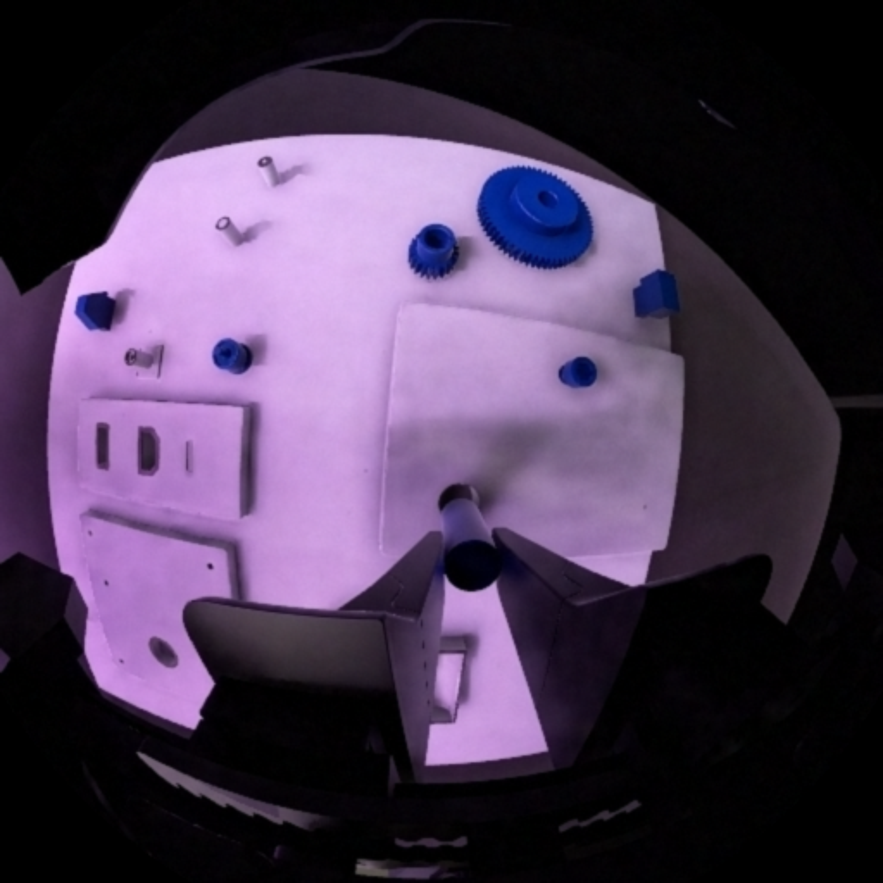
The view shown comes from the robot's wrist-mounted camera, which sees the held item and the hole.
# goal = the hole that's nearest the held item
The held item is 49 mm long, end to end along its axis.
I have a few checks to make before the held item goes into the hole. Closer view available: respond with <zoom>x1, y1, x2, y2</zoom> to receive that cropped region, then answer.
<zoom>370, 420, 550, 600</zoom>
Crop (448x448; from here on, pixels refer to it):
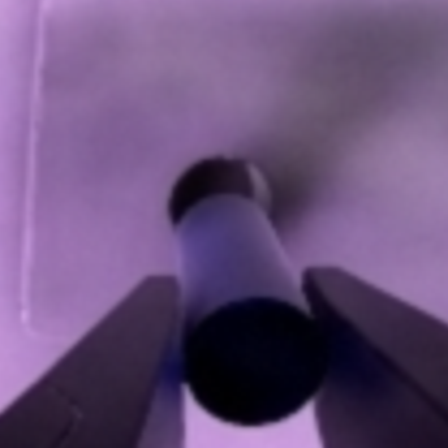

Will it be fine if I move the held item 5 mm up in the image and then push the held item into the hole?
No. Swing the held item's rear end 6° right, pivoting on its leading end. Then make that move, and slide it straight in.
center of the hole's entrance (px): (220, 207)
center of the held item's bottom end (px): (224, 240)
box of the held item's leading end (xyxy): [175, 193, 272, 286]
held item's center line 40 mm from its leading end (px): (247, 332)
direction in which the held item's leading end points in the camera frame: [-0.01, -0.06, 1.00]

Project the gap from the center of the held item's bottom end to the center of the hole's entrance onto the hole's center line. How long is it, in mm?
Hard to tell at this size: roughly 0 to 11 mm. A closer look would settle it.
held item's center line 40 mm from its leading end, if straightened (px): (285, 324)
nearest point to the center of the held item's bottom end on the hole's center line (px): (223, 210)
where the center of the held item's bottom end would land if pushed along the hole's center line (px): (221, 236)
